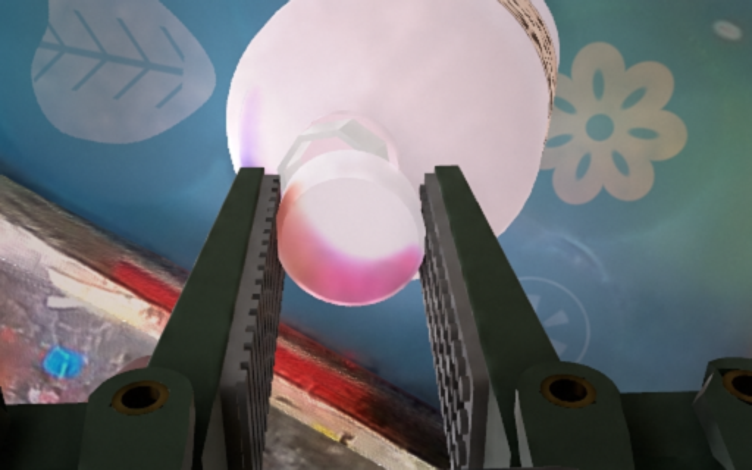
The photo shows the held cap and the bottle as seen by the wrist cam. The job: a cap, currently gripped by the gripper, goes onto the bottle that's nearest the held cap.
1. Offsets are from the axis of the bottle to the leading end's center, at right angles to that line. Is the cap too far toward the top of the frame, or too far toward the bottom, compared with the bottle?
Too far toward the bottom
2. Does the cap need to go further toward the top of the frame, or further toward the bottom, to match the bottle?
Further toward the top
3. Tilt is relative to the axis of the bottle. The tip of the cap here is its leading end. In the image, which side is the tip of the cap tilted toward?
Left
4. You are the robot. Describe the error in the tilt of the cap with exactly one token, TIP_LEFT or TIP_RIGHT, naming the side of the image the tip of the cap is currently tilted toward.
TIP_LEFT
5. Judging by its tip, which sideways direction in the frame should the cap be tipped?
Right
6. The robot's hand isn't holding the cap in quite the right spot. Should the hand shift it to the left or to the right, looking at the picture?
It should shift it to the left.
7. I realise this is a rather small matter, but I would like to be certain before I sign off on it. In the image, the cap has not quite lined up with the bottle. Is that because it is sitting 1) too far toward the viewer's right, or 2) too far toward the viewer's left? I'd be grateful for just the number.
1
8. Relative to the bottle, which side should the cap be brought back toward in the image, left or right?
Left
